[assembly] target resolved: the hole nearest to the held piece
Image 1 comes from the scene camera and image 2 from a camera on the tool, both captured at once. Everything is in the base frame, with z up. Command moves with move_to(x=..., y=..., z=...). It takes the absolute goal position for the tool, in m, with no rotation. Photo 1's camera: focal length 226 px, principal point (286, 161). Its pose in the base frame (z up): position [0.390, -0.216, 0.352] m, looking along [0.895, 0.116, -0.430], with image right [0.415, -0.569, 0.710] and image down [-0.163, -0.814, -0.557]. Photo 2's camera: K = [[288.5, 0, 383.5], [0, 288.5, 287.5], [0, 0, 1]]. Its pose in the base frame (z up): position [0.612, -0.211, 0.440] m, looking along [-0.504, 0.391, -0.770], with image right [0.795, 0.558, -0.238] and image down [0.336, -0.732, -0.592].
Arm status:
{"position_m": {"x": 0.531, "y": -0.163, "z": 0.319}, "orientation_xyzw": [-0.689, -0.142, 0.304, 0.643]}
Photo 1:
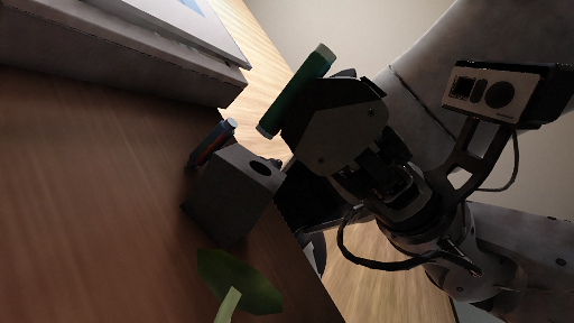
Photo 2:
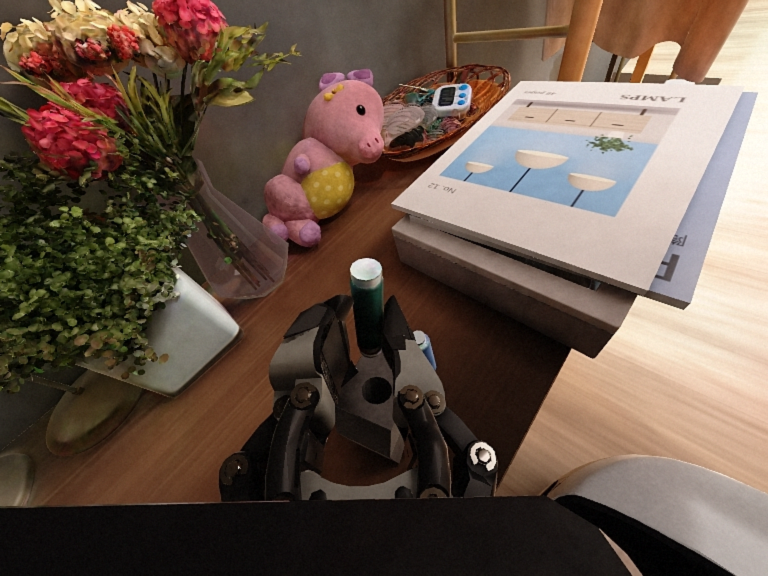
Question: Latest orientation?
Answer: [-0.689, -0.142, 0.304, 0.643]
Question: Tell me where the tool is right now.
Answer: {"x": 0.531, "y": -0.163, "z": 0.319}
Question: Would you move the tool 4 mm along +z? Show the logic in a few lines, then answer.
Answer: Now at {"x": 0.531, "y": -0.163, "z": 0.319}
Move by {"x": 0.000, "y": 0.000, "z": 0.004}
x: 0.531 + 0.000 = 0.531
y: -0.163 + 0.000 = -0.163
z: 0.319 + 0.004 = 0.323
Answer: move_to(x=0.531, y=-0.163, z=0.323)
